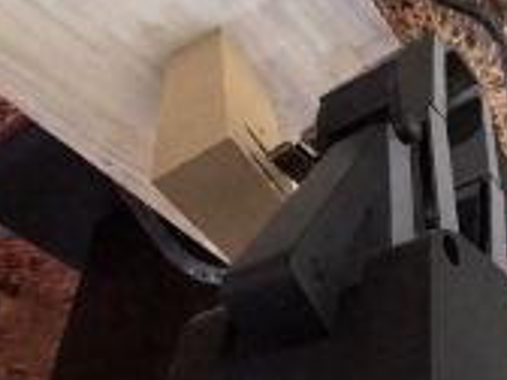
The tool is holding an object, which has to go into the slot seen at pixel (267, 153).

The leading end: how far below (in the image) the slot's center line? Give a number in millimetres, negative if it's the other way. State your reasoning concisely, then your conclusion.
Leading end at (289, 175), slot at (267, 153)
Gap along the axis ≈ 3.5 mm
Pushed straight in, it lands at (281, 179)
Its miss has a component of 29.9 px toward the bottom of the picture
Scale that way ≈ 2.58 px/mm
Offset = 29.9 / 2.58 = 11.6 mm
=> 11.6
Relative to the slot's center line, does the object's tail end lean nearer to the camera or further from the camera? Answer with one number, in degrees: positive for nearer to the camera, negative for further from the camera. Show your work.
If it were straight, the object would be seen about 79° from end-on
It's seen about 58° from end-on
Its tail end leans 79 - 58 = 21° nearer to the camera, so its leading end points further from the camera
=> 21
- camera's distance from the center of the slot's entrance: 20.0 cm
